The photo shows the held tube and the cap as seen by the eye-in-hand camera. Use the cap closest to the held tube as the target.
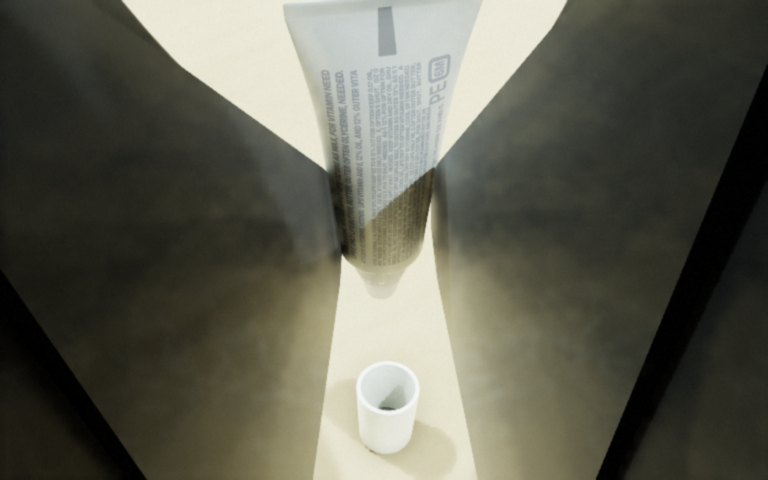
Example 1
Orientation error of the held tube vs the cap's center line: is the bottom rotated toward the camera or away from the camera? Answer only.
Away
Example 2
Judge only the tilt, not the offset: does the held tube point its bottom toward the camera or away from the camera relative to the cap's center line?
Away
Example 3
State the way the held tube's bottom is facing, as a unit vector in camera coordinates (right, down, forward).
[-0.01, 0.61, 0.79]
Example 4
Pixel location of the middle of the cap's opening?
(388, 386)
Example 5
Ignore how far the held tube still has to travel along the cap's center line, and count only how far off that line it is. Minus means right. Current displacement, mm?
3.0 mm
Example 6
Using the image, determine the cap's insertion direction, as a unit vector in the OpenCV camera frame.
[-0.04, 0.76, 0.65]
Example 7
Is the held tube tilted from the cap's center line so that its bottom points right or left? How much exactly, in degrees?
1 degree right
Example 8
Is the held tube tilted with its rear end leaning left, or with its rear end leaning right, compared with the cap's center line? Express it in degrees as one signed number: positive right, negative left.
-1
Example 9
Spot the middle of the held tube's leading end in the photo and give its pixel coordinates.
(380, 286)
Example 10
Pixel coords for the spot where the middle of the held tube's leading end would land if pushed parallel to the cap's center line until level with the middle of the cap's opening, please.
(376, 376)
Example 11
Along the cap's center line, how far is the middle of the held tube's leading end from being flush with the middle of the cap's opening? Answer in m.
0.0307 m
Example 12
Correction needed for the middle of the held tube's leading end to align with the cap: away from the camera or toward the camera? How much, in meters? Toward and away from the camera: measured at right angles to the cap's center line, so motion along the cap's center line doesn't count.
0.0028 m toward
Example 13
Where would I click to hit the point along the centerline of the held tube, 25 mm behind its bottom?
(382, 207)
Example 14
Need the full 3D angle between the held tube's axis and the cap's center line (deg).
12
